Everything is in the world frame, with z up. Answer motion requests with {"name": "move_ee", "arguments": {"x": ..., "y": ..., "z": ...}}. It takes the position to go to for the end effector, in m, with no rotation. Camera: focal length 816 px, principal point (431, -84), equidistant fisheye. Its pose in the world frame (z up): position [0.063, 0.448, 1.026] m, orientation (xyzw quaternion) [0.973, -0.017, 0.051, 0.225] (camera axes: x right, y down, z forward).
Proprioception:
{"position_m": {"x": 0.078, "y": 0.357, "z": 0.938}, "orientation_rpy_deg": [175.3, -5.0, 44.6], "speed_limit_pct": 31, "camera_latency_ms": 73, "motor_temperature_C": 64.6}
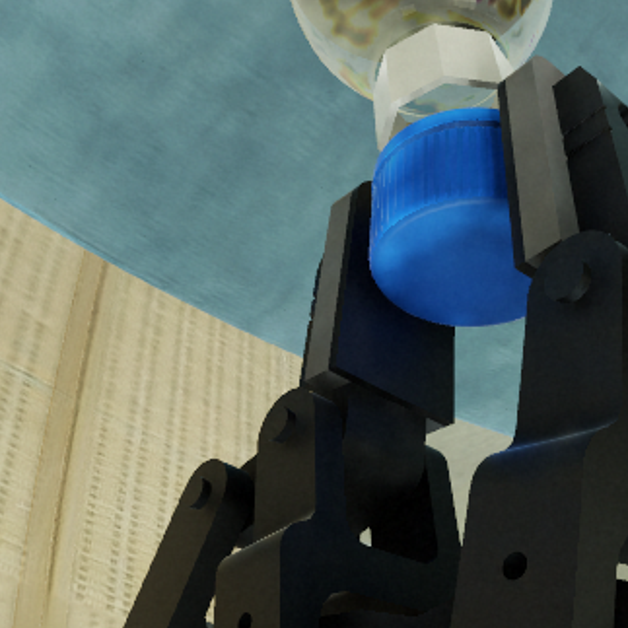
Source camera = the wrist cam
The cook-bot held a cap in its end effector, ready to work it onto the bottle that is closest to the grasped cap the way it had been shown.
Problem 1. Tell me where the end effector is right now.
{"x": 0.078, "y": 0.357, "z": 0.938}

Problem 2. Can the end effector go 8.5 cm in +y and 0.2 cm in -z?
{"name": "move_ee", "arguments": {"x": 0.078, "y": 0.442, "z": 0.936}}

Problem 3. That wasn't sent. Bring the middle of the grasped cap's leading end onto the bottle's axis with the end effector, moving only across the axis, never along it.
{"name": "move_ee", "arguments": {"x": 0.076, "y": 0.357, "z": 0.938}}
